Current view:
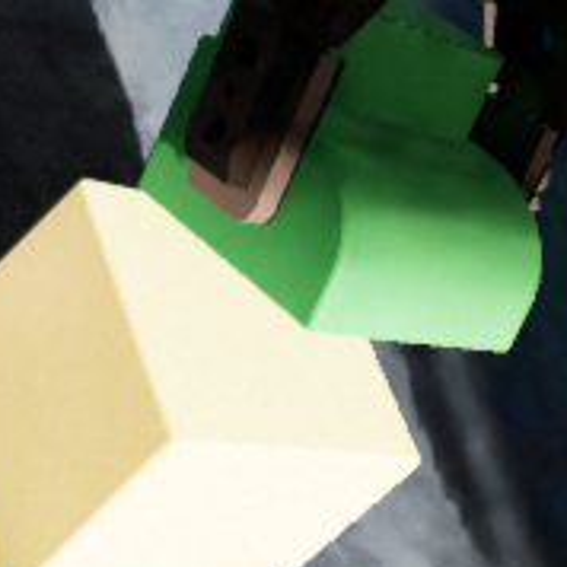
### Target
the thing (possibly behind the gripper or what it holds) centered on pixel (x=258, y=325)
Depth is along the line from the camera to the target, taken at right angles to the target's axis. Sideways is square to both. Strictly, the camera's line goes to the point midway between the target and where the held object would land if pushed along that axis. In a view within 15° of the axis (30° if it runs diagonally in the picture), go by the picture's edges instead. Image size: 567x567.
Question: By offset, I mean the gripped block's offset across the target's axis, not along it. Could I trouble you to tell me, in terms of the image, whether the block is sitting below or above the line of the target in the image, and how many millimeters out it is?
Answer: Below, 2 mm
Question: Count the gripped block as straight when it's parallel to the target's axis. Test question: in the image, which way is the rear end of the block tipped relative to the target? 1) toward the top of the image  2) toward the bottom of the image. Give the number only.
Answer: 1
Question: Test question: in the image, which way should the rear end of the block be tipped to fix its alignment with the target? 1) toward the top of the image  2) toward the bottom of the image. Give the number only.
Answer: 2
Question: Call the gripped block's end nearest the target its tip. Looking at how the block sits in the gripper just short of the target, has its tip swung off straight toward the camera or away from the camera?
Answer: Its tip has swung 16° toward the camera.
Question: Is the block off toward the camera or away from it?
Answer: toward
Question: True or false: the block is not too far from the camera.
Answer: True
